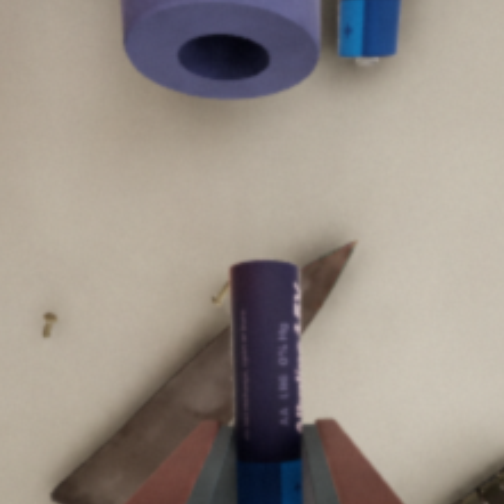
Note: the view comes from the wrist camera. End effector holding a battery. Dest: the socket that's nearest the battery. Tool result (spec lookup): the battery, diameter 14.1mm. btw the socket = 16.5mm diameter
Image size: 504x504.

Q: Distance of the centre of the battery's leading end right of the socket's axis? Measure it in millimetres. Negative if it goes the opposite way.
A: 6.3
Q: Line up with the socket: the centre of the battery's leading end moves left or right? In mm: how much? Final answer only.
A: Left, 6.3 mm
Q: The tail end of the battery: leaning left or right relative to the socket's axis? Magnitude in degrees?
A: 0 degrees
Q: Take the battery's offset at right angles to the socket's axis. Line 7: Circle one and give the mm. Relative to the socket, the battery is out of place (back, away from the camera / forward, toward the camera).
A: Back, away from the camera, 1.4 mm
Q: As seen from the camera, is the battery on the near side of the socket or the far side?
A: far
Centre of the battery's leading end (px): (264,266)
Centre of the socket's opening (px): (224,59)
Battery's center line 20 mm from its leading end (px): (266,368)
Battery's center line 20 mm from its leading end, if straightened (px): (266,368)
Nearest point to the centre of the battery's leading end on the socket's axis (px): (232,266)
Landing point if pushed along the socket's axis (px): (258,63)
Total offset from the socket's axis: 6.4 mm
